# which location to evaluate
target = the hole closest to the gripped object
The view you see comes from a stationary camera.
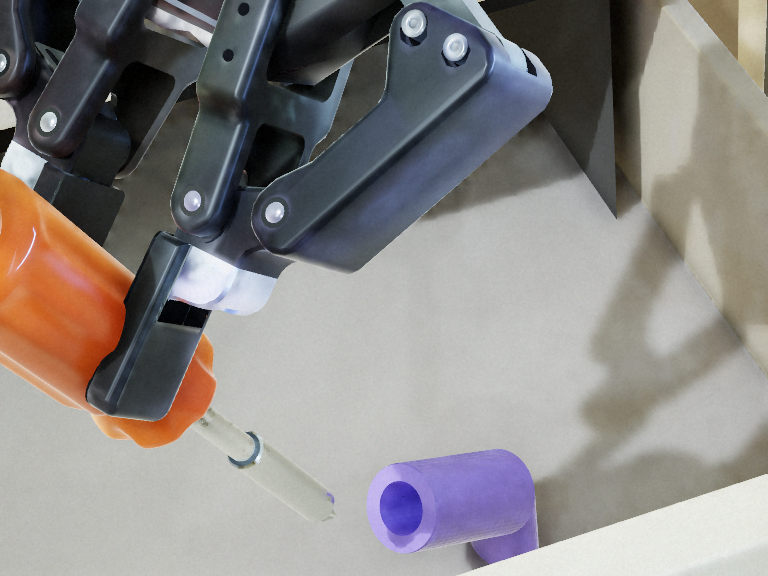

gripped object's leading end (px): (333, 516)
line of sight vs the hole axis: 39°
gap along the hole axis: 2.92 cm
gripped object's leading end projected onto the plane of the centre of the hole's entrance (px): (404, 504)
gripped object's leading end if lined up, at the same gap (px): (329, 520)
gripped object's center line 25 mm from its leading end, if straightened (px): (268, 527)
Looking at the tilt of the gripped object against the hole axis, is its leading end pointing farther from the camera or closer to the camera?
farther
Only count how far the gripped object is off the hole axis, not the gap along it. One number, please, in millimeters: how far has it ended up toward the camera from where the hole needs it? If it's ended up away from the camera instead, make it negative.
+1.6 mm
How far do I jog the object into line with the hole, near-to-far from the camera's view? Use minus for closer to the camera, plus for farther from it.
+1.6 mm
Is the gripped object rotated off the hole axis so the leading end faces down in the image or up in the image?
down
